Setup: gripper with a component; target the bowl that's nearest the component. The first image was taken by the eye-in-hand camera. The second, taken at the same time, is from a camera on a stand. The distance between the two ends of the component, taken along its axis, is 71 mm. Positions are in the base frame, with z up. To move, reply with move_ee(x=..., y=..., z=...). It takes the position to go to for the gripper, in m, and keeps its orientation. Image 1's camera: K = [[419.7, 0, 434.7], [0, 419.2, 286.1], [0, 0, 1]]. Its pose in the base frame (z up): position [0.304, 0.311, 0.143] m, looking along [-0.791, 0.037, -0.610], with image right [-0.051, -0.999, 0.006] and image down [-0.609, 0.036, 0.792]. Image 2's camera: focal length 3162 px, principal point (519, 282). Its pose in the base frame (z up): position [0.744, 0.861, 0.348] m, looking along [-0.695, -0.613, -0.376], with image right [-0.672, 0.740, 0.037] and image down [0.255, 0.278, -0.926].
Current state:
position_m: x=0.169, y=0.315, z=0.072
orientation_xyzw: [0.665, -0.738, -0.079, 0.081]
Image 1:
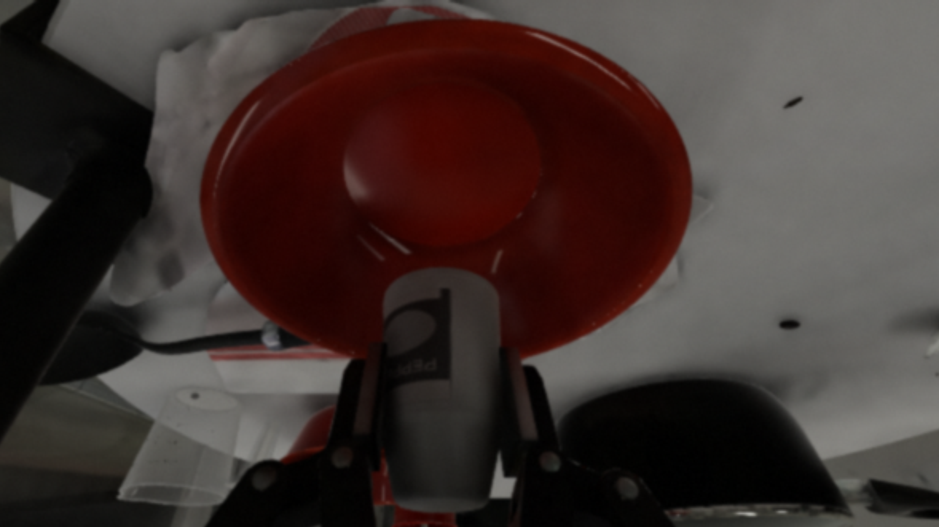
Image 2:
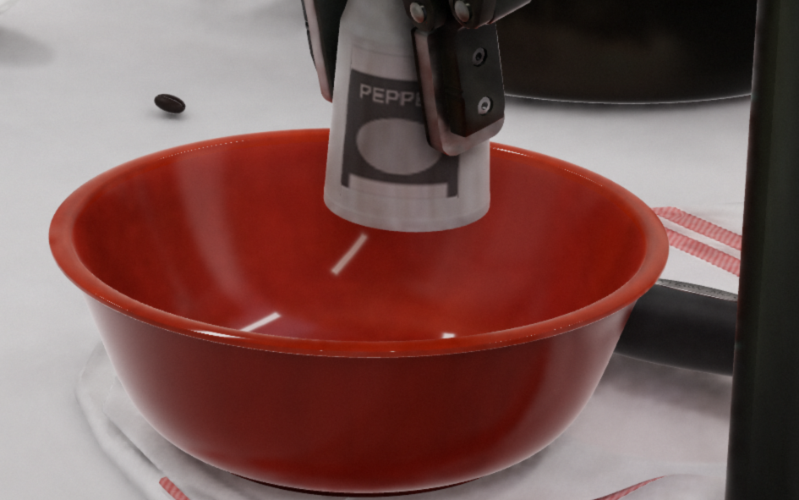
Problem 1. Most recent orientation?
[0.665, -0.738, -0.079, 0.081]
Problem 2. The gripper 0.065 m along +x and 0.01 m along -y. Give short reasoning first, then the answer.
Now at x=0.169, y=0.315, z=0.072
Move by x=0.065, y=-0.010, z=0.000
x: 0.169 + 0.065 = 0.234
y: 0.315 - 0.010 = 0.305
z: 0.072 + 0.000 = 0.072
Final answer: move_ee(x=0.234, y=0.305, z=0.072)
